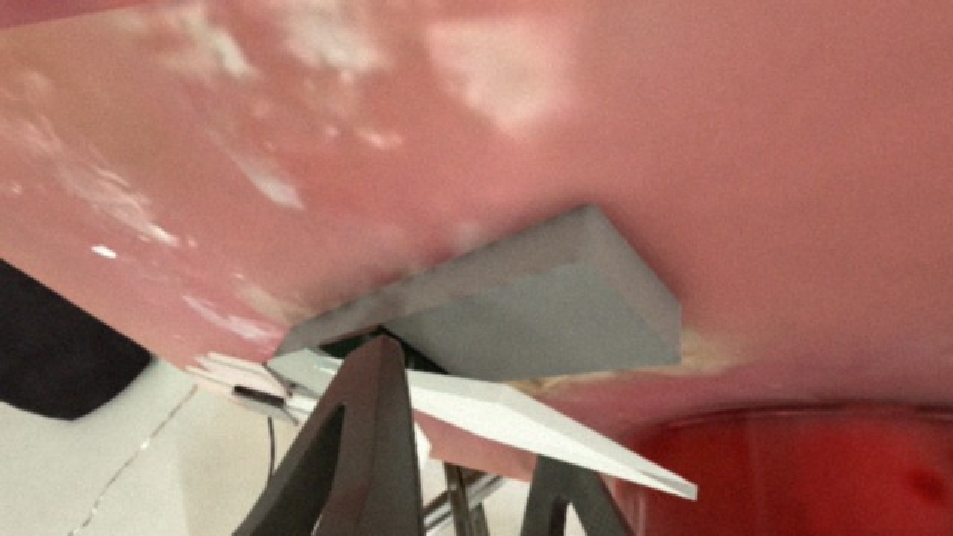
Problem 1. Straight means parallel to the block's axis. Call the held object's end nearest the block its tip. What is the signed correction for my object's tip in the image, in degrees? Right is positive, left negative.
-3°
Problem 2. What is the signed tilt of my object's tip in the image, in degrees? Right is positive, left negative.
3°
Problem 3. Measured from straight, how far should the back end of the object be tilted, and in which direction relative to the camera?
12°, toward the camera
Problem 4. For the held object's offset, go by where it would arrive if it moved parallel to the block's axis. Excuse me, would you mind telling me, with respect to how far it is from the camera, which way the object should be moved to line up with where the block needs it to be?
Farther from the camera
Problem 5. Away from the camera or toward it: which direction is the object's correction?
Away from the camera.
